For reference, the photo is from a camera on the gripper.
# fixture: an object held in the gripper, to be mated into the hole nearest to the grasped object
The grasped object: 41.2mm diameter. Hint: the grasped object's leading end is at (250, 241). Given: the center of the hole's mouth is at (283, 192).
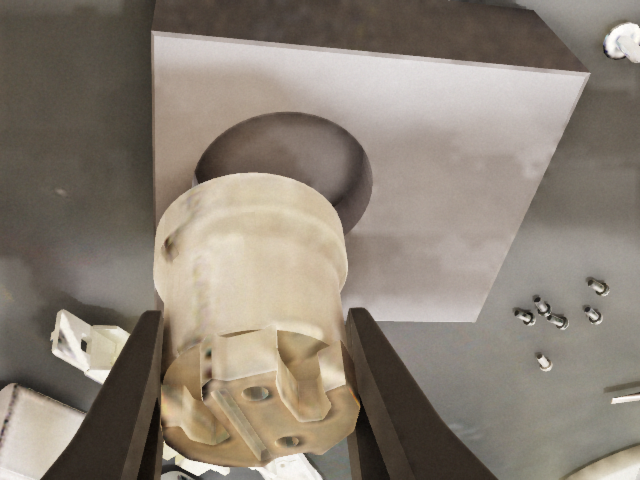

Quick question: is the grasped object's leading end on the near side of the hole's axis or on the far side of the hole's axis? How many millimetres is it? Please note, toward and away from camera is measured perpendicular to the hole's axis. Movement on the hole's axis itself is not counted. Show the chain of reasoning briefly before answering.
Leading end at (250, 241), hole at (283, 192)
Gap along the axis ≈ 10.8 mm
Pushed straight in, it lands at (248, 211)
Its miss has a component of 15.4 px to the far side
Scale that way ≈ 3.42 px/mm
Offset = 15.4 / 3.42 = 4.5 mm
=> Far side, 4.5 mm

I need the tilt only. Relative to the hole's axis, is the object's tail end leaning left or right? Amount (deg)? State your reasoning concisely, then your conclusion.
Leading end at (250, 241)
30 mm back along its center line: (256, 356)
If it were straight, that would be at (257, 349)
The difference has a component of 2.9 px left
At about 5.4 px/mm, that's 2.9 / 5.4 = 0.5 mm
Its tail end leans asin(0.5 / 30) = 1° that way, so its leading end points right
=> Left, 1°

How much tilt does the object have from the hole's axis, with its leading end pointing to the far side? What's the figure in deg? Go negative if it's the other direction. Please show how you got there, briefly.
If it were straight, the object would be seen about 42° from end-on
It's seen about 46° from end-on
Its tail end leans 46 - 42 = 4° to the far side, so its leading end points to the near side
=> -4

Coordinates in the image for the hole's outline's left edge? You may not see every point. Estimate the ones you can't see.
(191, 200)

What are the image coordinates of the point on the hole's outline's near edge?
(277, 111)

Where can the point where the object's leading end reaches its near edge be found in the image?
(241, 169)

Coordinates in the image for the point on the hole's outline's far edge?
(288, 258)

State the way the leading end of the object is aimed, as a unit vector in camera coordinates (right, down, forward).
[-0.11, -0.72, 0.69]

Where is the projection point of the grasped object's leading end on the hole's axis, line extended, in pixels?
(287, 222)
